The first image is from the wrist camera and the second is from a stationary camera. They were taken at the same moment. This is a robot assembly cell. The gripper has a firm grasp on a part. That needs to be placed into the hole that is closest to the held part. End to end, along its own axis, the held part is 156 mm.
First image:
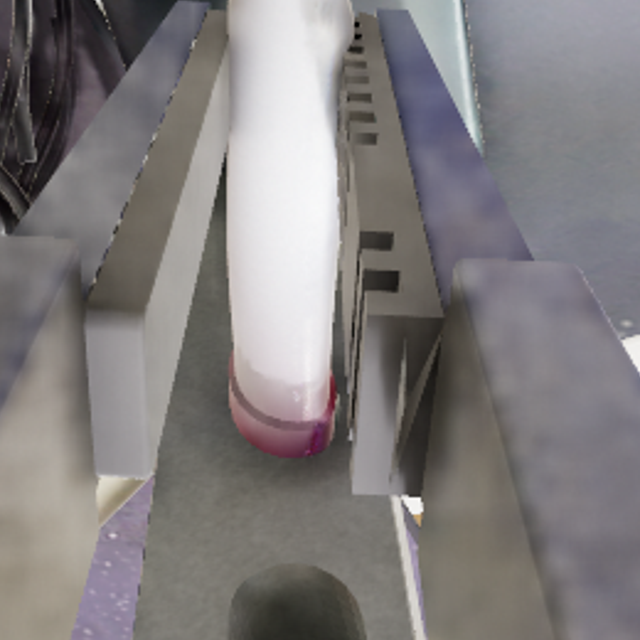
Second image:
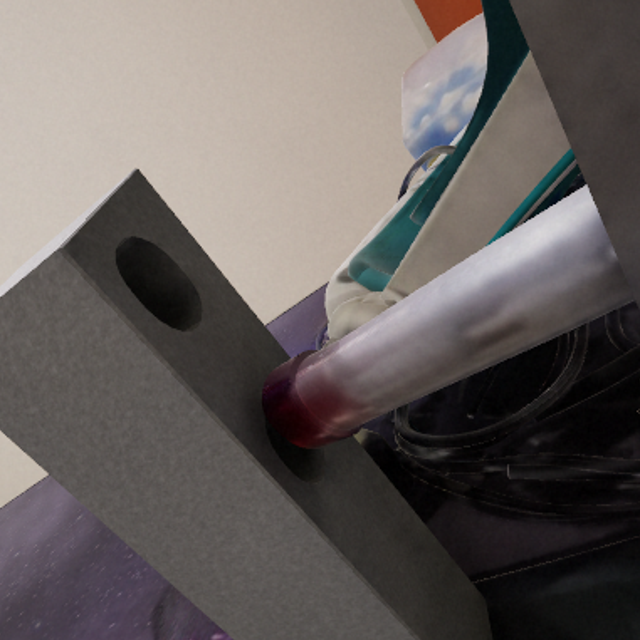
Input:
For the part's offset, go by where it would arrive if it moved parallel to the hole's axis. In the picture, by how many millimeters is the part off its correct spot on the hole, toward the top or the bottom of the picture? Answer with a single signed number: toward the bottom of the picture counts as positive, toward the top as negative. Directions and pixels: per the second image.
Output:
-5 mm

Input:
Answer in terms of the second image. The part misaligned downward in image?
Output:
No

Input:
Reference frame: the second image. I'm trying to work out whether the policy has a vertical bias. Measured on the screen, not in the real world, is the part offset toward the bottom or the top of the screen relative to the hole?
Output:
Top

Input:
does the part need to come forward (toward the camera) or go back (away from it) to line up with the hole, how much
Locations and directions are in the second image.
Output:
back, 3 mm

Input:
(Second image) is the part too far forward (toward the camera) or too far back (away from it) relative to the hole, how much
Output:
too far forward, 3 mm

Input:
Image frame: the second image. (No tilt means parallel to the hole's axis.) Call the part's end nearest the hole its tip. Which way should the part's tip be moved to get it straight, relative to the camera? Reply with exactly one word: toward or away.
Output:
toward

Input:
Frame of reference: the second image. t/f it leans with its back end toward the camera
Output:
true

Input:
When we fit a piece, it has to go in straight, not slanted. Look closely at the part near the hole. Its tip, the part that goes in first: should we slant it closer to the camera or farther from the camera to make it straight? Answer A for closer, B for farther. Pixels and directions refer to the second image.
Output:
A
